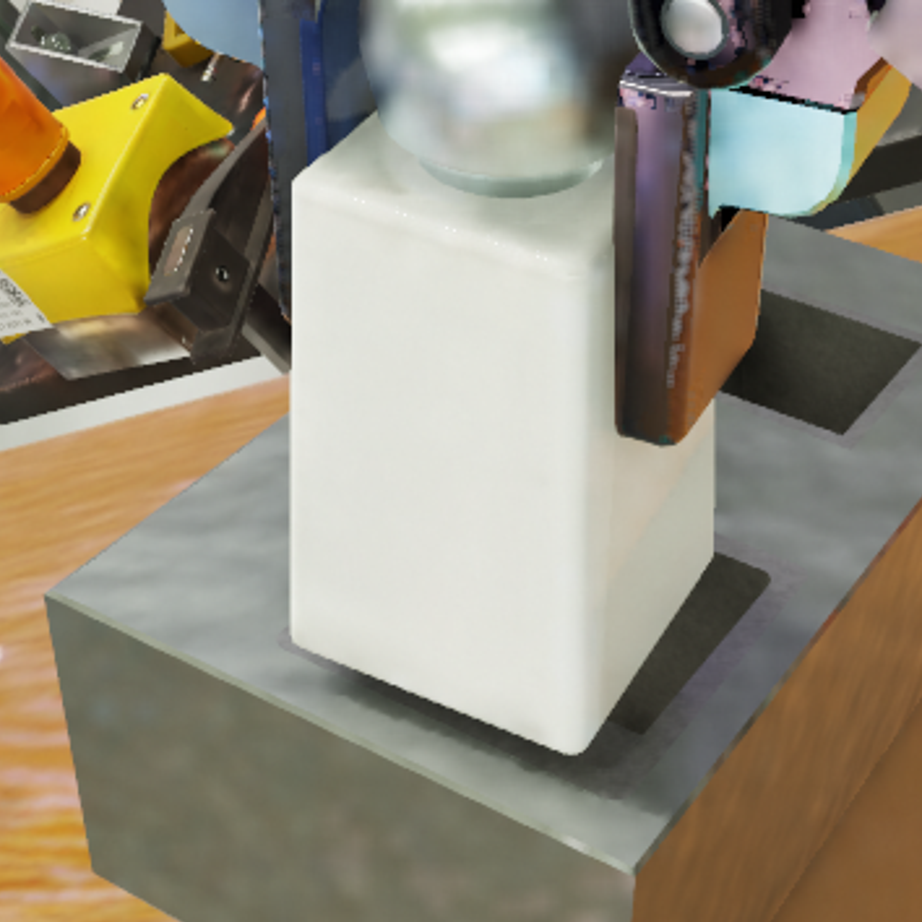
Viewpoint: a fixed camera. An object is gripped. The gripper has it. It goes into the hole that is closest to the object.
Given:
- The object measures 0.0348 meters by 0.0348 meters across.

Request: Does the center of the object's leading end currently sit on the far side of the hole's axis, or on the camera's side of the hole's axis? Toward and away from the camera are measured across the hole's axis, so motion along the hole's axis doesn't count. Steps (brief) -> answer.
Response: Leading end at (509, 598), hole at (551, 605)
Gap along the axis ≈ 5.7 mm
Pushed straight in, it lands at (508, 637)
Its miss has a component of 33.4 px towards the camera
Scale that way ≈ 5.83 px/mm
Offset = 33.4 / 5.83 = 5.7 mm
So: Camera's side
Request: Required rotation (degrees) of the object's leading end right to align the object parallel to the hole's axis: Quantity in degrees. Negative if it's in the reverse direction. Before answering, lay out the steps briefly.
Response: Leading end at (509, 598)
50 mm back along its center line: (510, 210)
If it were straight, that would be at (517, 188)
The difference has a component of 6.0 px left
At about 10.84 px/mm, that's 6.0 / 10.84 = 0.6 mm
Its back end leans asin(0.6 / 50) = 1° that way, so its leading end points right
So: -1
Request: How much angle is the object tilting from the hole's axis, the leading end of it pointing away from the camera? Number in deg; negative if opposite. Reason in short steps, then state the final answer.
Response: Leading end at (509, 598)
50 mm back along its center line: (510, 210)
If it were straight, that would be at (517, 188)
The difference has a component of 20.0 px towards the camera
At about 5.16 px/mm, that's 20.0 / 5.16 = 3.9 mm
Its back end leans asin(3.9 / 50) = 4° that way, so its leading end points away from the camera
So: 4
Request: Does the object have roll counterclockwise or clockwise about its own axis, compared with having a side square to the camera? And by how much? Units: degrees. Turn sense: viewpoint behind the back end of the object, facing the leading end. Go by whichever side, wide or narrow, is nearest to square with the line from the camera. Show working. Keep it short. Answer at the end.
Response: Across its leading end, its midline runs from (372, 546) to (652, 652)
Square to the camera, that would run from (348, 598) to (667, 598)
So it's rolled about 28° clockwise
So: Clockwise, 28°
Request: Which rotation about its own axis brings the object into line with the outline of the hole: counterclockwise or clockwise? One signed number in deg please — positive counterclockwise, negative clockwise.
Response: -5
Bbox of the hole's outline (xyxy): [310, 466, 776, 773]
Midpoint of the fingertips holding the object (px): (522, 336)
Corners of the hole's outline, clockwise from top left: (310, 636), (502, 466), (776, 575), (610, 773)
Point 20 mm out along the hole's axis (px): (556, 463)
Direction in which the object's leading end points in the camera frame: [-0.05, 0.75, 0.66]
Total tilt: 4°
